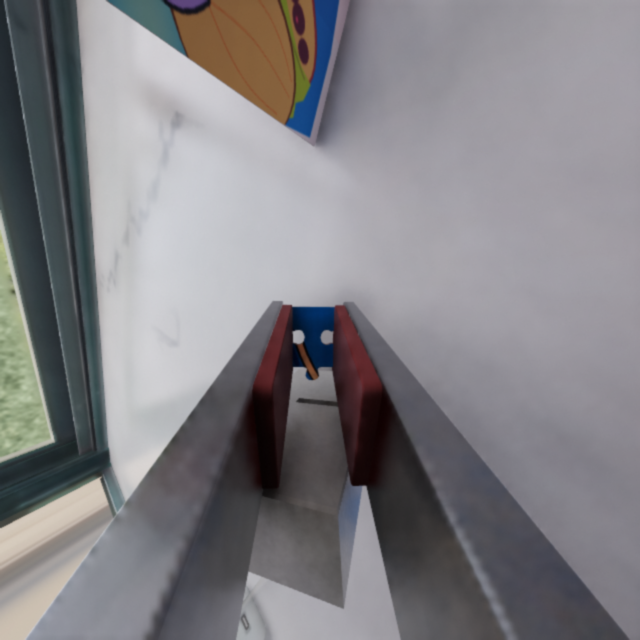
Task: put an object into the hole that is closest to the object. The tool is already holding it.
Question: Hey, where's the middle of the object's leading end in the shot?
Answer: x=312, y=379

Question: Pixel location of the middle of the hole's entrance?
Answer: x=319, y=402

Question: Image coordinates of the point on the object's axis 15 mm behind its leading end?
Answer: x=312, y=336

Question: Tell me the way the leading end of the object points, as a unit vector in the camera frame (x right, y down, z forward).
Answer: [-0.01, 0.99, 0.12]

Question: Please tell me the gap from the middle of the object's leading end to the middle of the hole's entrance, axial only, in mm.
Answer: 7.3 mm

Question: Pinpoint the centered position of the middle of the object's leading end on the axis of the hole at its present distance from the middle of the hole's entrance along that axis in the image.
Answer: x=318, y=381

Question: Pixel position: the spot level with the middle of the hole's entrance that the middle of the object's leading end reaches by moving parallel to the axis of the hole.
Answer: x=313, y=399

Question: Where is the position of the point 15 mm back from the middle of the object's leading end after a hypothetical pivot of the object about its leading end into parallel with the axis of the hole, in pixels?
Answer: x=309, y=336

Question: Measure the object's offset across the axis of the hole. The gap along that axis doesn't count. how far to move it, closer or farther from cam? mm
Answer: closer, 2.4 mm

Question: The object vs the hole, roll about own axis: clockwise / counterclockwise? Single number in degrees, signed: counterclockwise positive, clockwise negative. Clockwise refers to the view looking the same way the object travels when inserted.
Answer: 20.8

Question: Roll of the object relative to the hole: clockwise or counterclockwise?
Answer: Counterclockwise

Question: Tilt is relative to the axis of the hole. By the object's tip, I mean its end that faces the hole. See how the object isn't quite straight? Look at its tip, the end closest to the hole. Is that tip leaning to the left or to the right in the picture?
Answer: Left

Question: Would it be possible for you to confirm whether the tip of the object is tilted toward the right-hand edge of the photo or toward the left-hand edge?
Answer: It is tilted toward the left-hand edge.
